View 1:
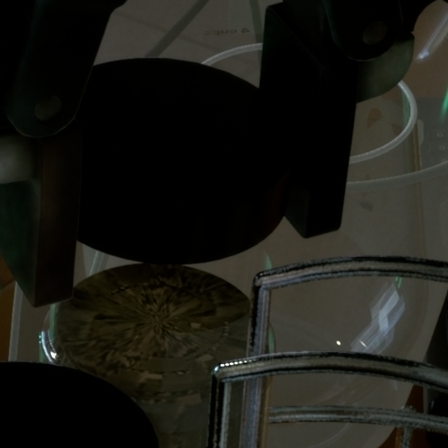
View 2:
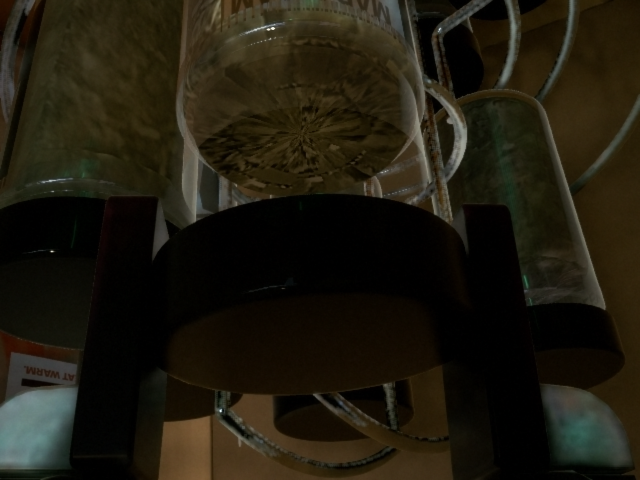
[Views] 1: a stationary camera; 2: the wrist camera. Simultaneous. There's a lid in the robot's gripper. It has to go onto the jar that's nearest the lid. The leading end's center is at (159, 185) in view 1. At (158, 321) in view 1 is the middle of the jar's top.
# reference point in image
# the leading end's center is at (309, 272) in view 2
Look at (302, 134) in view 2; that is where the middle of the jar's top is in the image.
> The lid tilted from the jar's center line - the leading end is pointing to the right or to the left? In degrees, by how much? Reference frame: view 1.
Left, 3°

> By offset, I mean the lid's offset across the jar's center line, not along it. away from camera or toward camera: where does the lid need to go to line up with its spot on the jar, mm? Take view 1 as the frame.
toward camera, 1.6 mm

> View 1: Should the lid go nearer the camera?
Yes

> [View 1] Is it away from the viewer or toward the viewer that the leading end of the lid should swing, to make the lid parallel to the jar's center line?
Toward

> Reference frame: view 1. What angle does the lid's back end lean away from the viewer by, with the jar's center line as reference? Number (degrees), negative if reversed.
-3

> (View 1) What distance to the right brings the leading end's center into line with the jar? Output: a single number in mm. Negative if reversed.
+1.3

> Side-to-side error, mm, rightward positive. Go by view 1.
-1.3 mm

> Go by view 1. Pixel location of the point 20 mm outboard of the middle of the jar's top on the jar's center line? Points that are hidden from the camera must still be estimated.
(163, 229)

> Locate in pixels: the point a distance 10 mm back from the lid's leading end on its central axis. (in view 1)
(164, 138)

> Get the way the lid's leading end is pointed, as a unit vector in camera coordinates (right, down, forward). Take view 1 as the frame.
[-0.08, 0.80, 0.60]

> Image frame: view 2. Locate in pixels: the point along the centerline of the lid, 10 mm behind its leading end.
(314, 337)

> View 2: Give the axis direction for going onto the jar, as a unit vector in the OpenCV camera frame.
[-0.06, -0.85, 0.52]

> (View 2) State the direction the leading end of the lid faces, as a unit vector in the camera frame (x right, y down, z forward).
[-0.07, -0.89, 0.46]

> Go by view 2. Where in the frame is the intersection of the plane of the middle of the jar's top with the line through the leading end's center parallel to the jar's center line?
(300, 126)

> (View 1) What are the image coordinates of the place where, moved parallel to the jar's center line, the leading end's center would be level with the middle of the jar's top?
(151, 315)
